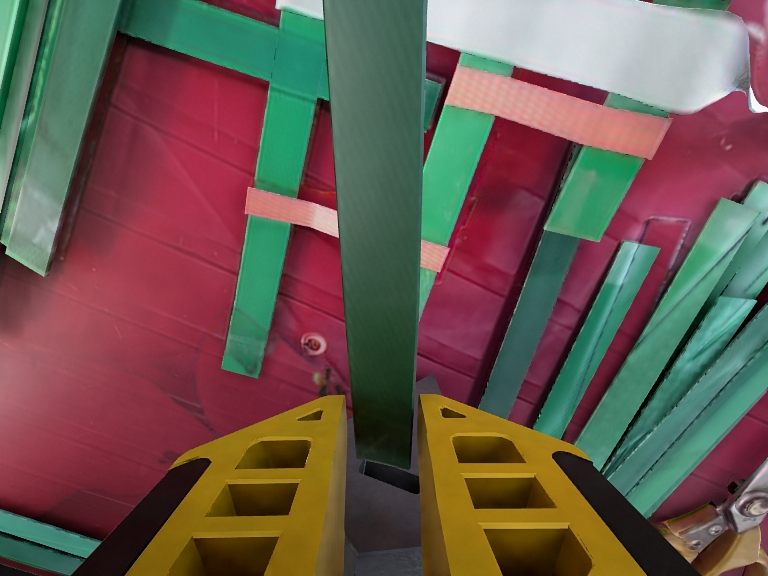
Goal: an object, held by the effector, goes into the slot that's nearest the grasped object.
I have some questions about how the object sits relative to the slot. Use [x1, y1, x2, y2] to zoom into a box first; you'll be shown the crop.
[190, 206, 560, 576]
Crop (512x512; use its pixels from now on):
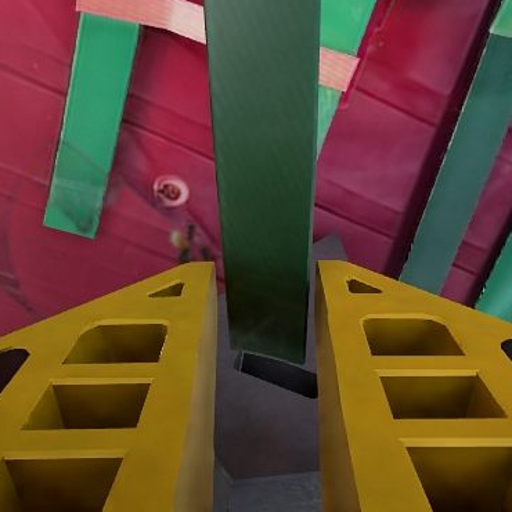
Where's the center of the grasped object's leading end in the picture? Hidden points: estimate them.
(267, 355)
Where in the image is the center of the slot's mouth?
(277, 372)
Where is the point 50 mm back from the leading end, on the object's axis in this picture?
(253, 111)
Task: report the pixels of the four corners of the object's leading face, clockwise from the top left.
(232, 342), (306, 362), (303, 370), (229, 348)
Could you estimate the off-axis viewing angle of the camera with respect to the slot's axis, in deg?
43°
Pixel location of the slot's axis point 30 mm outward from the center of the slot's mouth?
(299, 264)
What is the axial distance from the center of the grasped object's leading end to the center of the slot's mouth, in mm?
23 mm
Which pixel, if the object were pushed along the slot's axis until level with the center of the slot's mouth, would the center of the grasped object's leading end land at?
(250, 445)
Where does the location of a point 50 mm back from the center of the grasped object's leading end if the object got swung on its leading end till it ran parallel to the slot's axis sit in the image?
(315, 96)
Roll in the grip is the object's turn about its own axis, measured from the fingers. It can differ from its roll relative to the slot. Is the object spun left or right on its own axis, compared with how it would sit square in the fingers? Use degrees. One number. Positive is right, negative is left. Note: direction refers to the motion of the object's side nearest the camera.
-20
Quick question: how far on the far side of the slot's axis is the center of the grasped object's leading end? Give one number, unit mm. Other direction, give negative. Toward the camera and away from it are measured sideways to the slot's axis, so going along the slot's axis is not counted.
-19
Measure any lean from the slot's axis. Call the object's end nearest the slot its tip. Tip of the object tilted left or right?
Right
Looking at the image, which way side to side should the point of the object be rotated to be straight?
Left
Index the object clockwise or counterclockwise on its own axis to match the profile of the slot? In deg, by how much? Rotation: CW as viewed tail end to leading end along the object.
0°
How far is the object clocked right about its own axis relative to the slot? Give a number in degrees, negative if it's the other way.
0
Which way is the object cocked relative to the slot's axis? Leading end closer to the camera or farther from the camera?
Farther
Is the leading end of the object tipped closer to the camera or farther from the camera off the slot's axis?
Farther
